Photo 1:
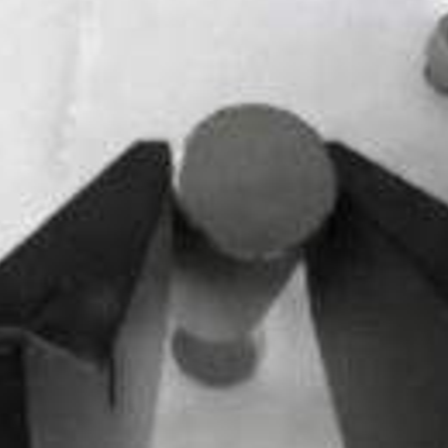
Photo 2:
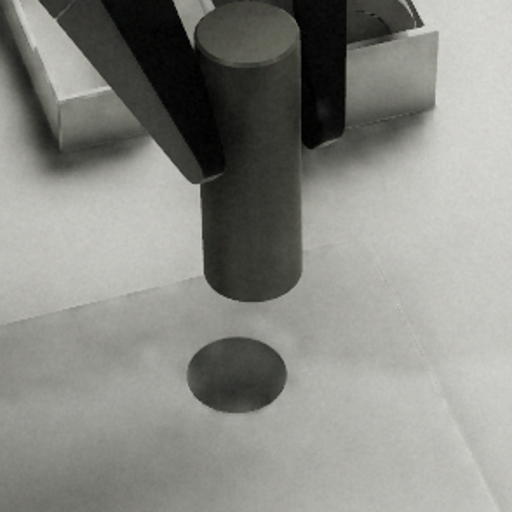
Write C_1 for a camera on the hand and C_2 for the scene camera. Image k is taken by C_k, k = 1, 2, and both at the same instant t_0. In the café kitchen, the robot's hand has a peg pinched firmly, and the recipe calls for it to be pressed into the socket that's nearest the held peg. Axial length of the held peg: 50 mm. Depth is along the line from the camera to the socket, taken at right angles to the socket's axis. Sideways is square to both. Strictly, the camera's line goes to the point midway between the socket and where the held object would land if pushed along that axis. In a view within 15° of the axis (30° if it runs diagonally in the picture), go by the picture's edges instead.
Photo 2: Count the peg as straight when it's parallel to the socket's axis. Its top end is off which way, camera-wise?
Away from the camera.
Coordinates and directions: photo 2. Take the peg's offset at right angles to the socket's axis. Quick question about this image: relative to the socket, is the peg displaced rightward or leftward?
It's displaced rightward.
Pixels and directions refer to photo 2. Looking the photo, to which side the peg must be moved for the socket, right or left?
Left
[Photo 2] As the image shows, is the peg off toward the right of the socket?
Yes
